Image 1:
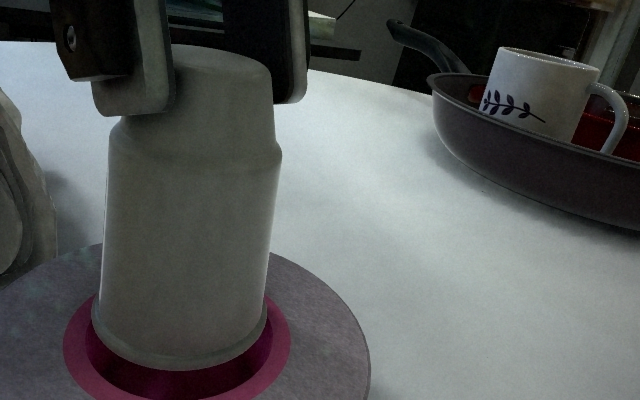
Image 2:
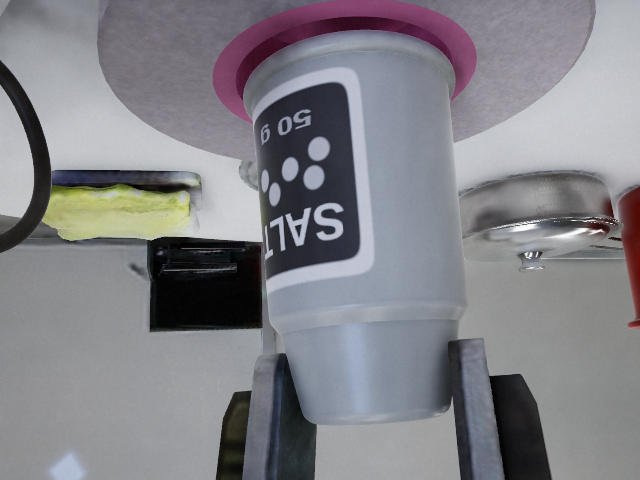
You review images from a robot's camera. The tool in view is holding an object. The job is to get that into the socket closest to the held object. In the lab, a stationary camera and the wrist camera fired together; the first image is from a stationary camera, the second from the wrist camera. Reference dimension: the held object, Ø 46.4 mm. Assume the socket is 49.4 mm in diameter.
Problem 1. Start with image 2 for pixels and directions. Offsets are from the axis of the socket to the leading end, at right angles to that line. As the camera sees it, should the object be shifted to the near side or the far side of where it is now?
the far side

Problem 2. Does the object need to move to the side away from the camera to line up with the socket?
Yes

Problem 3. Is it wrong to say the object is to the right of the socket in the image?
No
